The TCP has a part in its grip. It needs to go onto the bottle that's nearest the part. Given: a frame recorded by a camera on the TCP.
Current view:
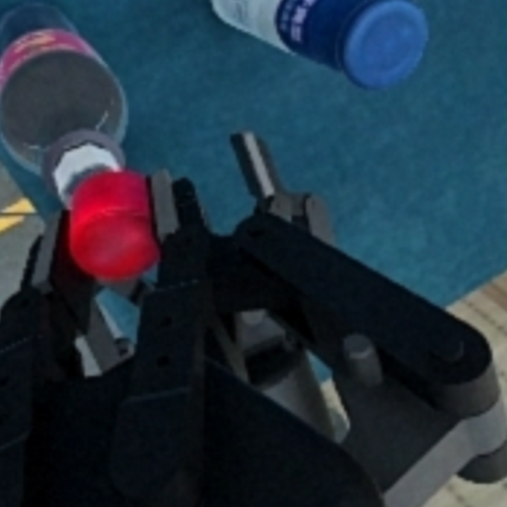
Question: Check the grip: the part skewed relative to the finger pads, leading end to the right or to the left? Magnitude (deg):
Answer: 1° right

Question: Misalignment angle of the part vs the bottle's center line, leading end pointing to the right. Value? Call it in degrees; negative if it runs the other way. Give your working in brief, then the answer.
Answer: Leading end at x=115, y=206
10 mm back along its center line: x=117, y=227
If it were straight, that would be at x=123, y=222
The difference has a component of 7.1 px to the left
At about 3.18 px/mm, that's 7.1 / 3.18 = 2.2 mm
Its back end leans asin(2.2 / 10) = 13° that way, so its leading end points to the right
Final answer: 13
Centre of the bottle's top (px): x=94, y=193
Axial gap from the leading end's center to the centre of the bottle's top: 13.8 mm
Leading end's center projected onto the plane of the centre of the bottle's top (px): x=107, y=187
